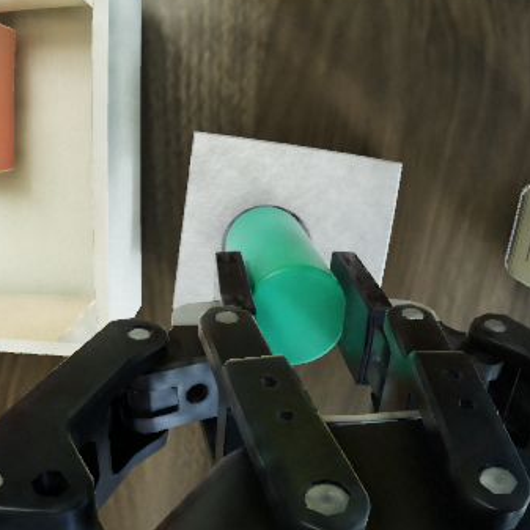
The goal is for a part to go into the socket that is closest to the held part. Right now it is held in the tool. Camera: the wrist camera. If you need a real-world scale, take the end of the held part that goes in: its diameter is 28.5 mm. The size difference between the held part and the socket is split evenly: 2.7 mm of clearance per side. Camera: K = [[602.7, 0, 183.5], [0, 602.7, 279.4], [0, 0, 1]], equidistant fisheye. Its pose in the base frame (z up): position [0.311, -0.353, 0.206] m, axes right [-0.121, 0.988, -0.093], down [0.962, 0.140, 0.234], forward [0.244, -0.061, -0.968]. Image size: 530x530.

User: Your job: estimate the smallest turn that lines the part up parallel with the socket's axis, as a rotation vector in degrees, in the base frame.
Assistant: [6, -7, 0]
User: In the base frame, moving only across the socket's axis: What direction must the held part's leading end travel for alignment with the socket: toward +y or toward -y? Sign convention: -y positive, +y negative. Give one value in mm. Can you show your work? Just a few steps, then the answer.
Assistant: Move to the right ≈ 0.8 mm, along [-0.12, 0.99, 0.00]
Move toward the bottom of the picture ≈ 2.8 mm, along [0.99, 0.12, 0.00]
y: 0.8 × 0.99 + 2.8 × 0.12 = 1.1 mm
Final answer: -1.1
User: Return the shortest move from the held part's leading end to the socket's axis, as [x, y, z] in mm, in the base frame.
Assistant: [2.7, 1.1, 0.0]
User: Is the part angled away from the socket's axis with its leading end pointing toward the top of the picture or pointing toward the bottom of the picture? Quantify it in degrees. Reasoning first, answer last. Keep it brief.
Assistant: Leading end at [265, 245]
50 mm back along its center line: [287, 301]
If it were straight, that would be at [272, 278]
The difference has a component of 23.2 px toward the bottom of the picture
At about 3.56 px/mm, that's 23.2 / 3.56 = 6.5 mm
Its back end leans asin(6.5 / 50) = 7° that way, so its leading end points toward the top of the picture
Final answer: 7° up
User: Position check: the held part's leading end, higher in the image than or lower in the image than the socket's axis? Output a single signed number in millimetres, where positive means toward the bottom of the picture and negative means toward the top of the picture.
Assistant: -2.8
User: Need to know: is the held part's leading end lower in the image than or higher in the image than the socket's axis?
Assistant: Higher
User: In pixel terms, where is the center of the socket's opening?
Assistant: [267, 252]
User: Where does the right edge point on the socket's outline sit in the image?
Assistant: [315, 253]
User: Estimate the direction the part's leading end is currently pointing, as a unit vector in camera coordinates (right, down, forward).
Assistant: [0.01, -0.36, 0.93]
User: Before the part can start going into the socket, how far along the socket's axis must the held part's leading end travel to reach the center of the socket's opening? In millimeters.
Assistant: Unclear when looking along the axis: probably 0 to 12 mm. A look from the side would settle it.
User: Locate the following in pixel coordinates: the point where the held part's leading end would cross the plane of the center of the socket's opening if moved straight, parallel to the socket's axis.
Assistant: [265, 244]
